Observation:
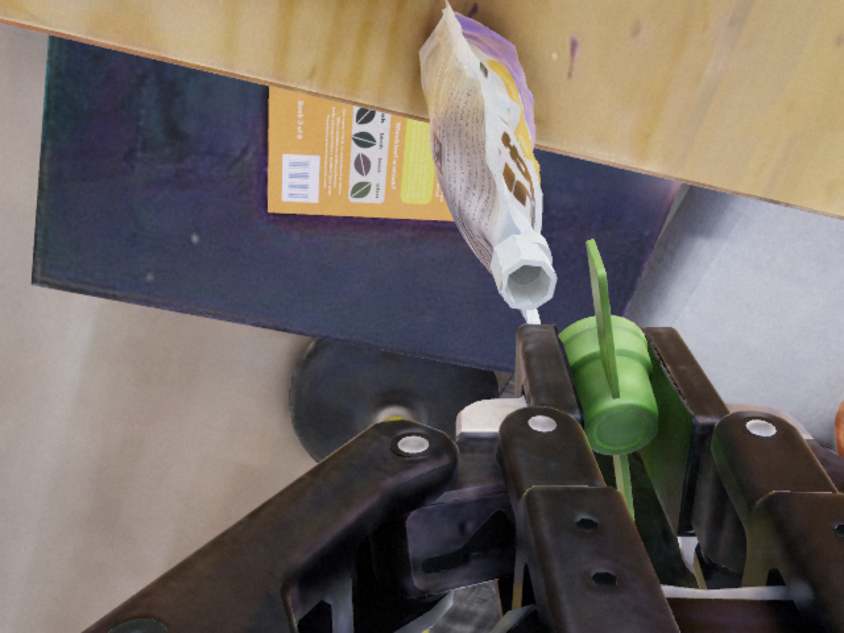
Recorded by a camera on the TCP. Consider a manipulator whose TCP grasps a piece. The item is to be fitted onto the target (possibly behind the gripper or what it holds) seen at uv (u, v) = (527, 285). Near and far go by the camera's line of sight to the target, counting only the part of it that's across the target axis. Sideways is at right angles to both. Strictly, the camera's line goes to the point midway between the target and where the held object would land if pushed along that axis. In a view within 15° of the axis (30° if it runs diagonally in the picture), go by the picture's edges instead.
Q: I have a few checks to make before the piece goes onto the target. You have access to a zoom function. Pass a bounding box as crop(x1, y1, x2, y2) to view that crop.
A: crop(380, 160, 690, 470)
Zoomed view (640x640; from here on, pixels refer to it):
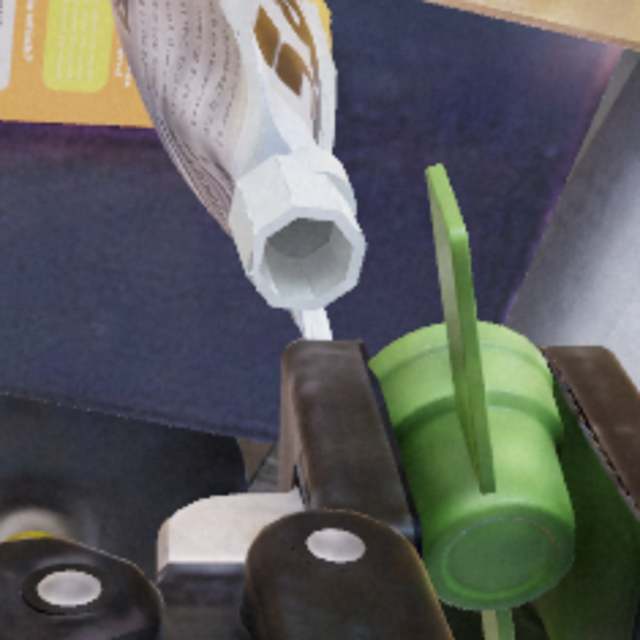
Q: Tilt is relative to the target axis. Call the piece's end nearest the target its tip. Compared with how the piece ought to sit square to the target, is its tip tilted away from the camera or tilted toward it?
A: Toward it
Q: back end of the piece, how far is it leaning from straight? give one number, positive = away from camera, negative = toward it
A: +8°
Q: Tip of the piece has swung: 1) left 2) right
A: 2
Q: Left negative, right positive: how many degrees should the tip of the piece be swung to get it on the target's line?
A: -4°
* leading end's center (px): [447, 397]
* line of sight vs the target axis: 30°
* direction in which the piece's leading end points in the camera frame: [-0.07, -0.63, 0.77]
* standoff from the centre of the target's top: 0.028 m
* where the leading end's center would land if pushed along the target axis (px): [380, 250]
